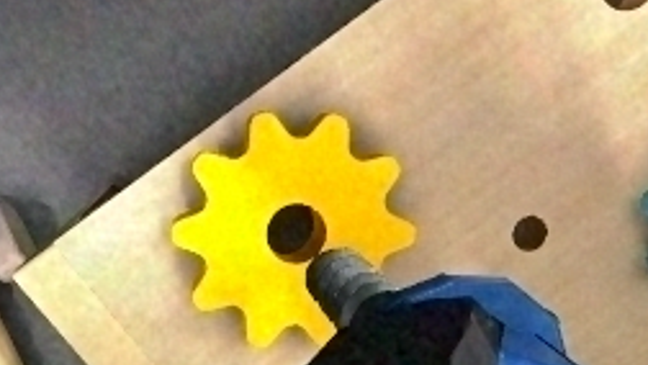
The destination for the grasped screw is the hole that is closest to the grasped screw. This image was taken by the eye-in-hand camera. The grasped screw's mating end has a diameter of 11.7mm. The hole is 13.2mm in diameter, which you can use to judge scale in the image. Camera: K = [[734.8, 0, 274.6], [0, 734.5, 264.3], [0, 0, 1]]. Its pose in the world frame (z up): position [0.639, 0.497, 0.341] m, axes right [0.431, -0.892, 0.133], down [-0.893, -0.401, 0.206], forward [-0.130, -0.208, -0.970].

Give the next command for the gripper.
Swing the grasped screw's tail end 7° to the left and 9° toward the top of the picture, pivoting on its leading end. Shift the grasped screw 0.18 cm to the left and 0.28 cm toward the top of the picture. Then push it straight in.

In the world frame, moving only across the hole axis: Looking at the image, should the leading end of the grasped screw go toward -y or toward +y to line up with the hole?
+y

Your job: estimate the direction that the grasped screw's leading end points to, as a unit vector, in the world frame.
[0.08, 0.18, -0.98]

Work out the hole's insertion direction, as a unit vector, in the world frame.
[0.00, 0.00, -1.00]

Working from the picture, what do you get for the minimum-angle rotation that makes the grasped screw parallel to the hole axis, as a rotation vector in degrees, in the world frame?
[-10, 5, 0]
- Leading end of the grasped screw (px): (332, 275)
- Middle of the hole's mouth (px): (296, 233)
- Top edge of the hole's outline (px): (296, 203)
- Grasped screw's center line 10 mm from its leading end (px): (351, 296)
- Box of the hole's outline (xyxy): [266, 203, 326, 263]
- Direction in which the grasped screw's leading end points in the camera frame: [-0.25, -0.35, 0.90]
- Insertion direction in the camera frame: [-0.13, -0.21, 0.97]
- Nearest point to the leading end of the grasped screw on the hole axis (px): (322, 260)
